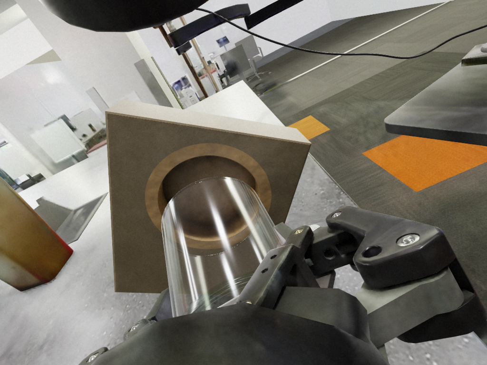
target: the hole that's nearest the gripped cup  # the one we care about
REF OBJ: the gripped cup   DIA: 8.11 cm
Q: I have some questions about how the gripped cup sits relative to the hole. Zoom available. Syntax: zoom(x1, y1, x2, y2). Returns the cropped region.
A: zoom(100, 120, 290, 310)
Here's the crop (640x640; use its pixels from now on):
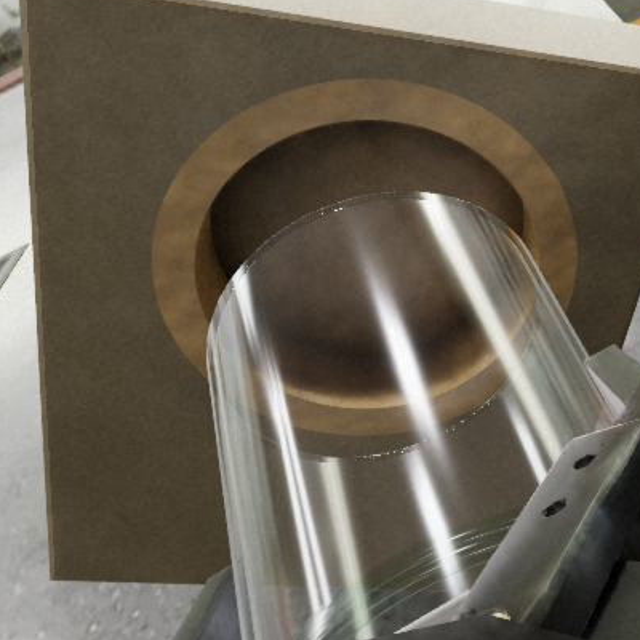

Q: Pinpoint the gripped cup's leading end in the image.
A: [382, 335]

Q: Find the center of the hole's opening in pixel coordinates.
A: [371, 277]

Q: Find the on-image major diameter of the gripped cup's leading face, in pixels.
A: 343 px

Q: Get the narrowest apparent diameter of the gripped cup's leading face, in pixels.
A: 257 px

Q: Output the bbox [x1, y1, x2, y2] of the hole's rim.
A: [194, 121, 538, 408]

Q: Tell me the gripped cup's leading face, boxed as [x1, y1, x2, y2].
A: [206, 188, 539, 458]

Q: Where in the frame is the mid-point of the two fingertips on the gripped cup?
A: [438, 485]

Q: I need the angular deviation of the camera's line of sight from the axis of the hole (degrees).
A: 33°

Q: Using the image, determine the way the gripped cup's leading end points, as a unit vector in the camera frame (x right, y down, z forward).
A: [-0.31, -0.51, 0.80]

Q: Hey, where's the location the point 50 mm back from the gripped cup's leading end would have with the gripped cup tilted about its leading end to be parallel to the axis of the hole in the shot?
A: [387, 495]

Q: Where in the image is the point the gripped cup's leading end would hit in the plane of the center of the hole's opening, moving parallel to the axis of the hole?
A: [382, 313]

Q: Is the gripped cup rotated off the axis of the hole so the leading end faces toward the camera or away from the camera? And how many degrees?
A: Toward, 3°

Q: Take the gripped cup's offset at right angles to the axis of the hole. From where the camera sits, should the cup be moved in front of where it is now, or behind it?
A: in front

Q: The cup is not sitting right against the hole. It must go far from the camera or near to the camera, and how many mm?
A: Near to the camera, by 10.8 mm.

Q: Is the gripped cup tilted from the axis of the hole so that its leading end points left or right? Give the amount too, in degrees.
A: Left, 11°

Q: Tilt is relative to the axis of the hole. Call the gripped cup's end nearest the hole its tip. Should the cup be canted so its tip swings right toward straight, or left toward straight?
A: Right

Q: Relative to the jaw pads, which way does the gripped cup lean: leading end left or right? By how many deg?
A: Right, 1°

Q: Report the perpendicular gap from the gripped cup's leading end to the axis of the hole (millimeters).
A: 11.1 mm
